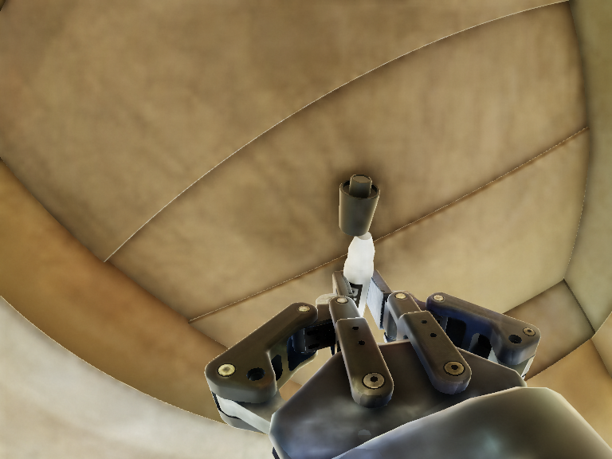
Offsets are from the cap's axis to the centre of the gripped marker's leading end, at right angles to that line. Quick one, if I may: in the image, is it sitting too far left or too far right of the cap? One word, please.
right
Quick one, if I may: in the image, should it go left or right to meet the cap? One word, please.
left
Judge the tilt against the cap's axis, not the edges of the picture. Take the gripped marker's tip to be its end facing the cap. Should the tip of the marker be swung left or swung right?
It should be swung right.
